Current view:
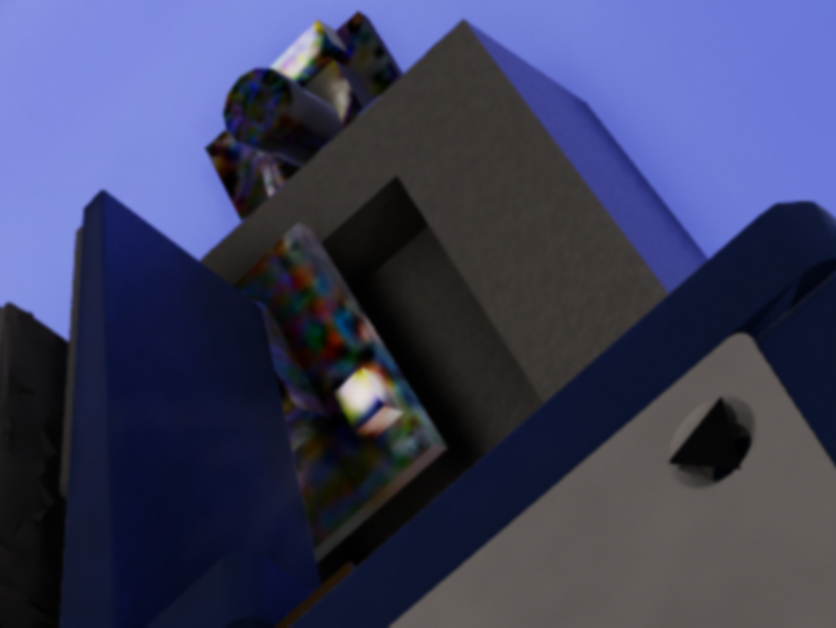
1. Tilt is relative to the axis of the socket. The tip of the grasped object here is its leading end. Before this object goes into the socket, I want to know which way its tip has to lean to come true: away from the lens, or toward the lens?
Away from the lens

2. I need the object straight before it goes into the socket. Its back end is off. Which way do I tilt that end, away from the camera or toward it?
Toward the camera.

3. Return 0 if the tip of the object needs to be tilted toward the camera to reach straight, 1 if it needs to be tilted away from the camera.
1

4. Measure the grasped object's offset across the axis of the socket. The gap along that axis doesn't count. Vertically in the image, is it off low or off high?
Low

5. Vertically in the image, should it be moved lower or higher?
Higher

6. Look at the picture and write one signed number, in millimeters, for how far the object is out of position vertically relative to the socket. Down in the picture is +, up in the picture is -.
+6.9 mm

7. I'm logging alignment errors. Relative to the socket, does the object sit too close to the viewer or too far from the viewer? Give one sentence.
It sits too far from the viewer.

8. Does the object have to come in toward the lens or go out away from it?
in

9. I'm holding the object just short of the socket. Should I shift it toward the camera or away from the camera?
I should shift it toward the camera.

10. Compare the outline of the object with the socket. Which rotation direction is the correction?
Clockwise
